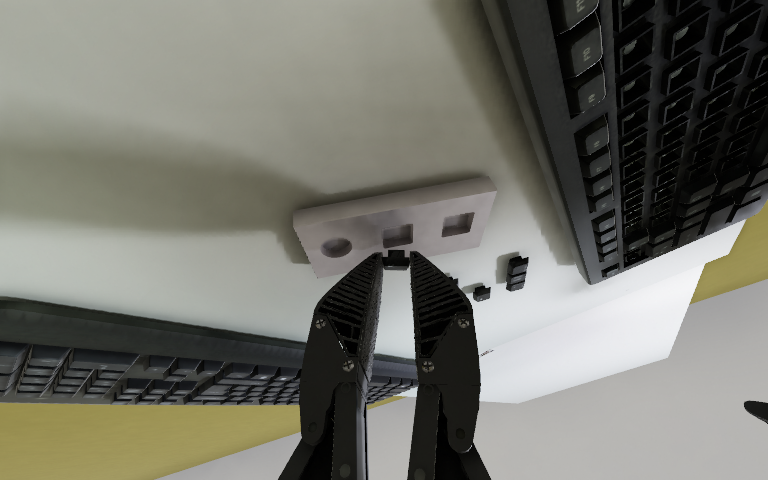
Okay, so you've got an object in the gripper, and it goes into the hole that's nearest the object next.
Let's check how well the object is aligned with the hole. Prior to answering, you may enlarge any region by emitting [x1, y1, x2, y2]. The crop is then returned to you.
[340, 190, 440, 290]
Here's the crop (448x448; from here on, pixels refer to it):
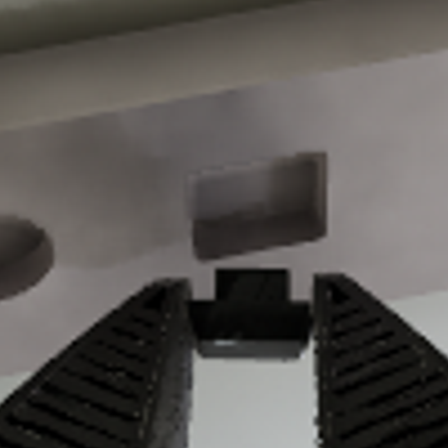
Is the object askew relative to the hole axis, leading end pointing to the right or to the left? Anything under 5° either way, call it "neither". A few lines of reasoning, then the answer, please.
Leading end at [252, 277]
10 mm back along its center line: [251, 349]
If it were straight, that would be at [268, 337]
The difference has a component of 20.3 px to the left
At about 7.5 px/mm, that's 20.3 / 7.5 = 2.7 mm
Its rear end leans asin(2.7 / 10) = 16° that way, so its leading end points to the right
Answer: Right
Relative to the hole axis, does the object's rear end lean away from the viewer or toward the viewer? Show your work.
If it were straight, the object would be seen about 54° from end-on
It's seen about 75° from end-on
Its rear end leans 75 - 54 = 21° away from the viewer, so its leading end points toward the viewer
Answer: Away
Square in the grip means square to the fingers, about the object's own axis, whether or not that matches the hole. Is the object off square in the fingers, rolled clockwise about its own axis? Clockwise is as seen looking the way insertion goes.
Yes
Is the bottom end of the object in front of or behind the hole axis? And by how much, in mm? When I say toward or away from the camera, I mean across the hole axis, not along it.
Behind, 1.5 mm
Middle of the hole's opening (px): [259, 208]
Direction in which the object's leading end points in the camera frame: [0.02, -0.95, 0.30]
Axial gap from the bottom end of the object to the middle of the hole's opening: 10.2 mm
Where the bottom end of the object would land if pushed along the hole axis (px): [236, 221]
